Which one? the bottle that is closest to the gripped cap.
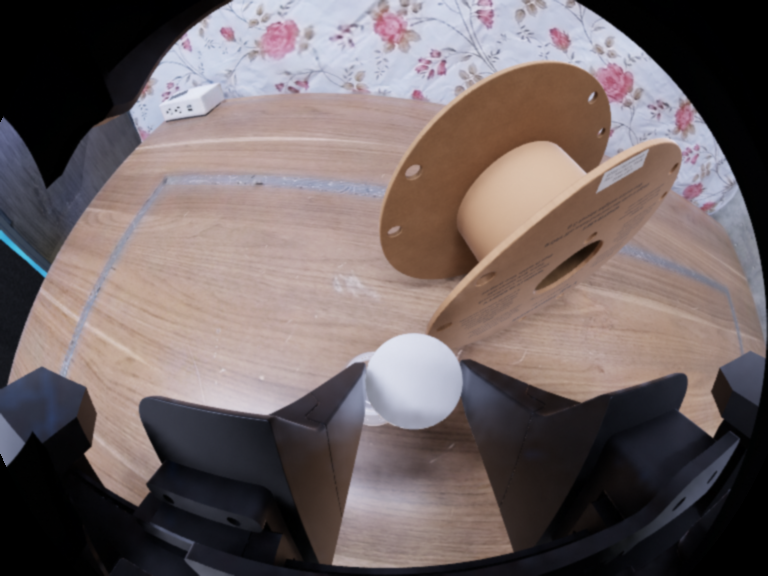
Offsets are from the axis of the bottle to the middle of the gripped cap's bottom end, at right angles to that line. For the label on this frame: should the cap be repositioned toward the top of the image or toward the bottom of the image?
Top
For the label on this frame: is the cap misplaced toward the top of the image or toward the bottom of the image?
Bottom
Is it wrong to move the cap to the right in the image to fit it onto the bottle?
Yes
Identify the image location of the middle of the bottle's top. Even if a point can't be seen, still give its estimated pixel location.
(373,380)
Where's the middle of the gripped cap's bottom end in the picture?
(410,385)
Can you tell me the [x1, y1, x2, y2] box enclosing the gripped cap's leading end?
[366, 344, 452, 428]
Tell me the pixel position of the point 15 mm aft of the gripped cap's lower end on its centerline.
(414,381)
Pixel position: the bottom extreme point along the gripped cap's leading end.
(410,428)
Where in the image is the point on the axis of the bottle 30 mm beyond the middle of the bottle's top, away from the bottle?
(372,367)
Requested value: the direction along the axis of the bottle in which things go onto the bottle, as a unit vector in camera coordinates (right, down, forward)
[-0.03, 0.47, 0.88]
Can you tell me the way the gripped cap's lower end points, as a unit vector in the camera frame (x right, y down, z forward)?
[-0.01, 0.44, 0.90]
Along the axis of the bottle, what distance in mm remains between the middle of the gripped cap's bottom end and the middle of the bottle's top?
Hard to tell when looking along the axis: probably 12 to 28 mm. A side view would help.
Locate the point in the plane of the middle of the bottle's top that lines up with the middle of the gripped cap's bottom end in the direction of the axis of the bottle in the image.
(404,392)
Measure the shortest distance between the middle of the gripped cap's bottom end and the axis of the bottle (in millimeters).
17.2 mm
